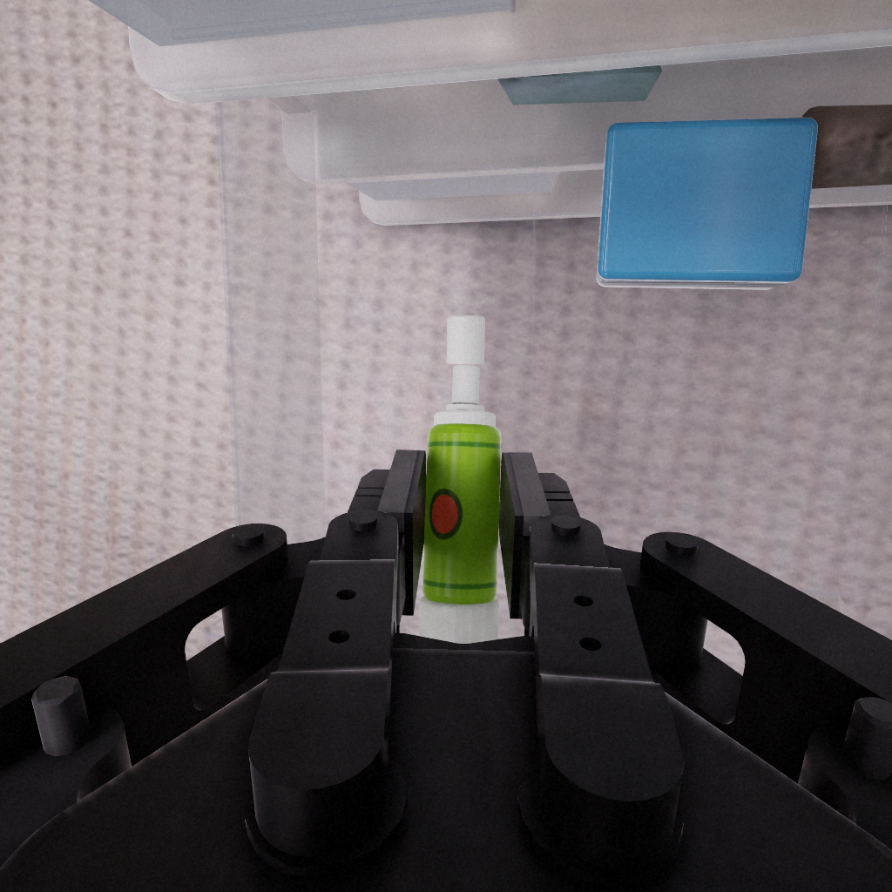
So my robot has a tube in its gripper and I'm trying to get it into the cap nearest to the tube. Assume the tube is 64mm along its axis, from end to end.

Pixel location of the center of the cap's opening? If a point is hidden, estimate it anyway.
(465, 363)
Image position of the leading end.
(466, 367)
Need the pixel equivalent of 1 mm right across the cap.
4.1
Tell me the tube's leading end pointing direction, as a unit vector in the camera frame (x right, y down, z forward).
[0.03, -1.00, 0.06]
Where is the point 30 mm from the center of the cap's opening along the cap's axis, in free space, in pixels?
(463, 484)
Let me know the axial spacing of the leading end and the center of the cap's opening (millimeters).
1 mm
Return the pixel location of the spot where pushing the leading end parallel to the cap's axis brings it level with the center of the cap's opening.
(466, 363)
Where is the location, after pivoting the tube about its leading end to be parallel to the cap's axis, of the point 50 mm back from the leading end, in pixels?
(462, 567)
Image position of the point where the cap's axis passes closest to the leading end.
(465, 367)
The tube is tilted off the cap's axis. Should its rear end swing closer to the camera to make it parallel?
No
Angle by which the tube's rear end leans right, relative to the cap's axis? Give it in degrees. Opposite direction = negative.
-0.7
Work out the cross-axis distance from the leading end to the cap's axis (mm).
2 mm
